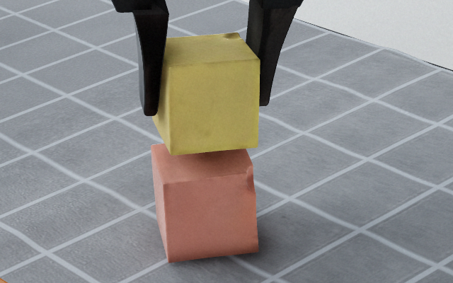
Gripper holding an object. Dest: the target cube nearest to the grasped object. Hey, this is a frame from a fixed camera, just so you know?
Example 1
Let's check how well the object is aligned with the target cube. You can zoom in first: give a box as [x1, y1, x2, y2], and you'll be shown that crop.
[110, 0, 300, 190]
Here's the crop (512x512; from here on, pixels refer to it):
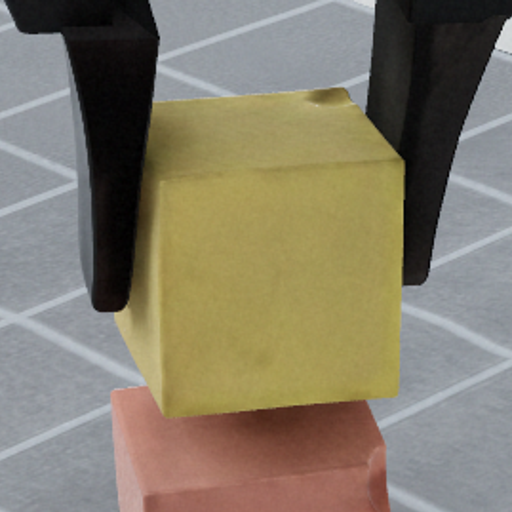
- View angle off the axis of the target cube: 63°
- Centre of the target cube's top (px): (248, 422)
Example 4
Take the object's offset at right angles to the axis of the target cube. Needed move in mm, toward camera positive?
3.4 mm
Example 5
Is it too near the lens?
No
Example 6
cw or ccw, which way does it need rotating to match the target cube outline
cw
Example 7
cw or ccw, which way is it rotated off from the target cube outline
ccw
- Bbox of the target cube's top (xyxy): [107, 354, 397, 494]
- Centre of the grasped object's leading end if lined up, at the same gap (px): (245, 371)
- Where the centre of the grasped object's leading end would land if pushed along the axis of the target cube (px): (257, 410)
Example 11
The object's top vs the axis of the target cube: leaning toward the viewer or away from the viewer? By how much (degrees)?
2° away
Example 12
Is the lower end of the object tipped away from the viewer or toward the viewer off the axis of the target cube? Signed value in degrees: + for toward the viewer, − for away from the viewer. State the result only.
2
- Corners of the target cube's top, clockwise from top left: (107, 384), (347, 354), (397, 461), (142, 494)
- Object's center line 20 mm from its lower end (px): (257, 228)
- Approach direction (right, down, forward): [0.05, 0.90, 0.44]
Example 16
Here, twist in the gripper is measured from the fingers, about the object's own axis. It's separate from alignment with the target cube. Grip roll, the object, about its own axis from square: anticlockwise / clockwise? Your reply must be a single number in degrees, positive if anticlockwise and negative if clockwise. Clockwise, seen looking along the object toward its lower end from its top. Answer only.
6
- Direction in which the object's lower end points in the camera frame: [-0.03, 0.91, 0.40]
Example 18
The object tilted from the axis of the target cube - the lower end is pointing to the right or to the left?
Left
